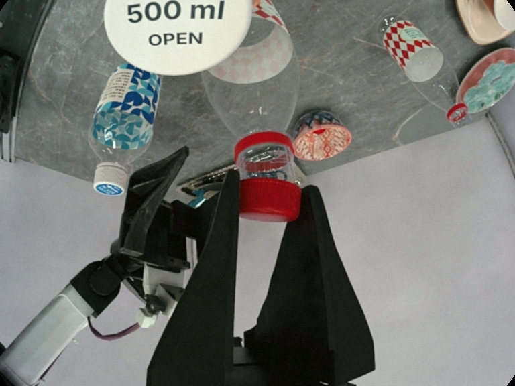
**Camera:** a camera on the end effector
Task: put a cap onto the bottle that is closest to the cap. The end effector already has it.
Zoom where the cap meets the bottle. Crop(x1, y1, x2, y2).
crop(200, 120, 320, 240)
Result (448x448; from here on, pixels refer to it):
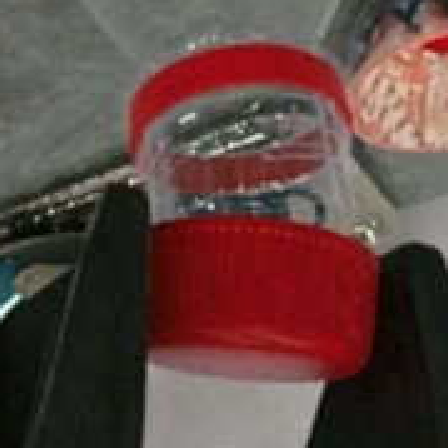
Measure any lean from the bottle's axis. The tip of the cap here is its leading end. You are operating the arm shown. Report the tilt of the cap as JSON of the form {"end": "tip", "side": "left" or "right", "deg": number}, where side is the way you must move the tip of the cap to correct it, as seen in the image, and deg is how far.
{"end": "tip", "side": "left", "deg": 12}
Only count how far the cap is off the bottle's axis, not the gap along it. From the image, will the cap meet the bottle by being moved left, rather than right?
No
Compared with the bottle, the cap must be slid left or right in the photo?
Right
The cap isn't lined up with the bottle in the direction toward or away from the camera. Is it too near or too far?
Too near
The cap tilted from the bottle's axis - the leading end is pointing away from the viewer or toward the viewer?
Toward
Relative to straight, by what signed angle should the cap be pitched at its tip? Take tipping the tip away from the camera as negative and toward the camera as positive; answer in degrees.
-4°
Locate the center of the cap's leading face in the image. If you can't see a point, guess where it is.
(253, 257)
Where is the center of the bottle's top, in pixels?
(256, 230)
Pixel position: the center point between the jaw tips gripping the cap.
(240, 279)
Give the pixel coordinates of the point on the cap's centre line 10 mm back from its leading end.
(246, 342)
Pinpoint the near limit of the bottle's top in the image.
(249, 185)
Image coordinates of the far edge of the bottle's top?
(260, 266)
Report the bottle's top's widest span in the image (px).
203
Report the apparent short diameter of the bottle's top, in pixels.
80
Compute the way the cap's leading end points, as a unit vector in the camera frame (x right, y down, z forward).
[0.09, -0.96, 0.26]
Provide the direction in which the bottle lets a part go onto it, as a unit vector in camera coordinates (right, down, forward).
[-0.12, -0.93, 0.35]
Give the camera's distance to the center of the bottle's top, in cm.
9.7 cm
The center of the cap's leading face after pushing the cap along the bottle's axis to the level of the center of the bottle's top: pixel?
(248, 224)
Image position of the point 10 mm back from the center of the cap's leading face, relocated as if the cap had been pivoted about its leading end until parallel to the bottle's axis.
(265, 340)
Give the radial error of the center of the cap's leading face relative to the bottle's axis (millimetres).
2.2
